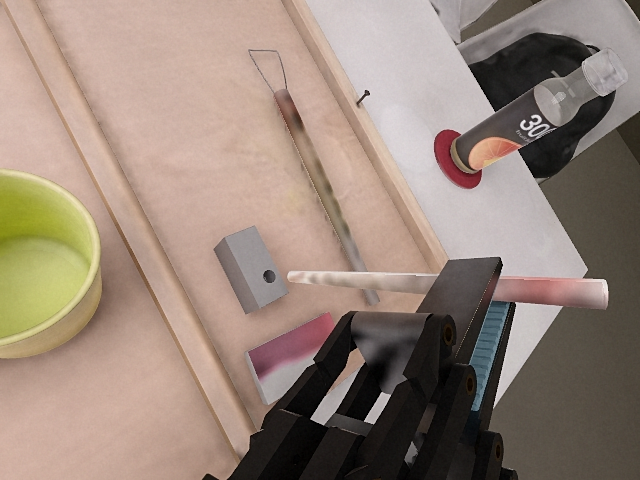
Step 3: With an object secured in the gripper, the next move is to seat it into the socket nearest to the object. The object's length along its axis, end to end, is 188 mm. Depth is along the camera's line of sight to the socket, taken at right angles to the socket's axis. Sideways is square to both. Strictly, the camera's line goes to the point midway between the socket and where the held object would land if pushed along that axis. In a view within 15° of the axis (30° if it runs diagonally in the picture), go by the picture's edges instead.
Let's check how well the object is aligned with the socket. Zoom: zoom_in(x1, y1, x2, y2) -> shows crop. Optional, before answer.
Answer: zoom_in(230, 230, 330, 330)
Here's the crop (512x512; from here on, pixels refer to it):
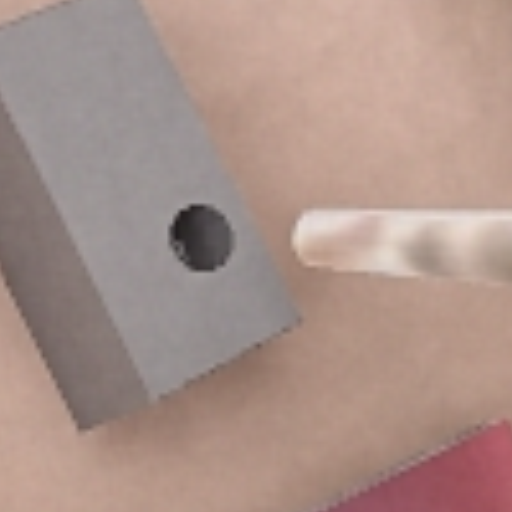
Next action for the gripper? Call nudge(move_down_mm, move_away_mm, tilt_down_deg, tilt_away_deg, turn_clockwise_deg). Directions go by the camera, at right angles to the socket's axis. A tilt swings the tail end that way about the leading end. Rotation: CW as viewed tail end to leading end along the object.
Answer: nudge(-8.1, -9.5, -18, -4, 0)
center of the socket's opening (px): (202, 238)
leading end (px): (317, 237)
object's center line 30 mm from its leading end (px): (453, 245)
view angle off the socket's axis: 25 degrees
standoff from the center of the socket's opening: 14 mm
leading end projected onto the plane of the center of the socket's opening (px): (278, 258)
